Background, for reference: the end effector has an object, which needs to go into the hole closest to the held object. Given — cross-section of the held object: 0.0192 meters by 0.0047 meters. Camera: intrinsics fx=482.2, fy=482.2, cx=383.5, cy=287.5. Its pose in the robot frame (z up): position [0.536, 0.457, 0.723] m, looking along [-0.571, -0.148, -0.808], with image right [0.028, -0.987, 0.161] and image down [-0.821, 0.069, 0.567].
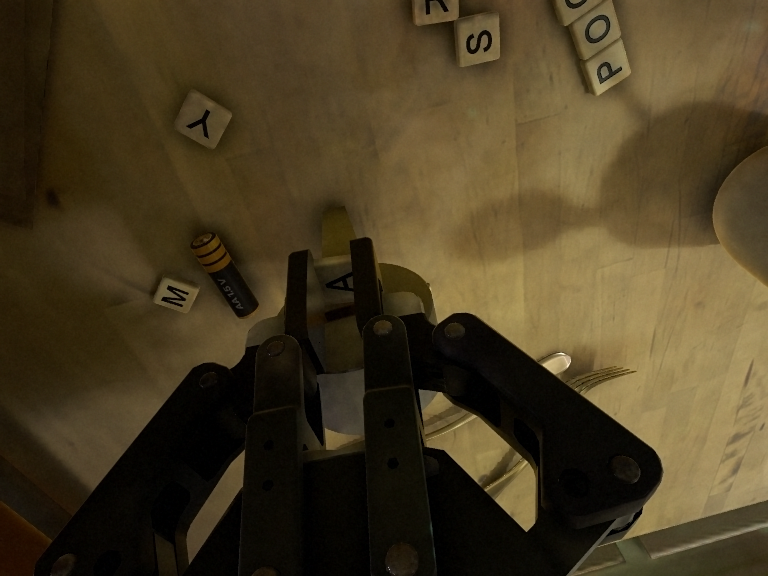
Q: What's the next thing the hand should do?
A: Tilt the object's back end 6.1° away from the viewer, pivoting on its leading end. Twist it 11.1° anticlockwise, as seen from its back end. Shift the object 3.1 mm toward the viewer. Then guide it straight in.
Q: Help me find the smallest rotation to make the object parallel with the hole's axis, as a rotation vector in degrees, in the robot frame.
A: [-1, 6, 2]
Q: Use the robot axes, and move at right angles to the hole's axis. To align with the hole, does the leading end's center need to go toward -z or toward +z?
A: +z
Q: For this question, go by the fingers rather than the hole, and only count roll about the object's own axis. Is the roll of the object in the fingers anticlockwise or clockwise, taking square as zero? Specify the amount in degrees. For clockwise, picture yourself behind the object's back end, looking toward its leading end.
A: 6.0° clockwise
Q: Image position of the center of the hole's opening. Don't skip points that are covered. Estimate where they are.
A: (350, 310)
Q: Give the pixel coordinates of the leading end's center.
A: (346, 299)
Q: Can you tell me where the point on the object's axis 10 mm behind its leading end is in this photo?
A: (340, 279)
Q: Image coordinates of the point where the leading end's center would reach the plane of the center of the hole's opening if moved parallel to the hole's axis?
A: (349, 305)
